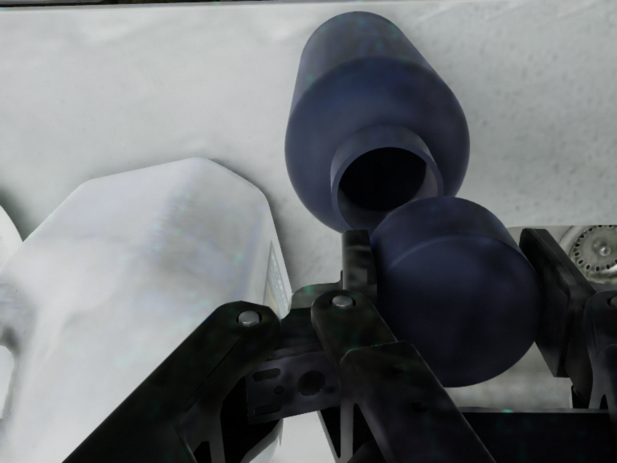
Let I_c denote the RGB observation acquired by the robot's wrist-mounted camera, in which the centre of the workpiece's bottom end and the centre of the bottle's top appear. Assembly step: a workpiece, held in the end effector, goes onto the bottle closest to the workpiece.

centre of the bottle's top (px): [387, 195]
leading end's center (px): [437, 266]
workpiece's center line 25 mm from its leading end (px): [453, 311]
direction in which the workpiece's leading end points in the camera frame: [0.03, -0.38, 0.92]
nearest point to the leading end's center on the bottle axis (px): [398, 242]
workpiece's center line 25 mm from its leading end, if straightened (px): [453, 315]
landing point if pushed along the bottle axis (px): [419, 216]

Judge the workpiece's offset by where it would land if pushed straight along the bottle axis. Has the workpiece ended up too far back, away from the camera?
Yes

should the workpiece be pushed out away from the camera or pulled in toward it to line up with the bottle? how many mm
pulled in toward the camera, 10.6 mm

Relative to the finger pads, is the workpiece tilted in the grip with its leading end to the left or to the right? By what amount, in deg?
0 degrees

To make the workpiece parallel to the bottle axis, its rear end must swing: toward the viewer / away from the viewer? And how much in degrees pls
away, 2 degrees

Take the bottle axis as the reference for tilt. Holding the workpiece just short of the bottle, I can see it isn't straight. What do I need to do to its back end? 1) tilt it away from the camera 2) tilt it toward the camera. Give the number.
1
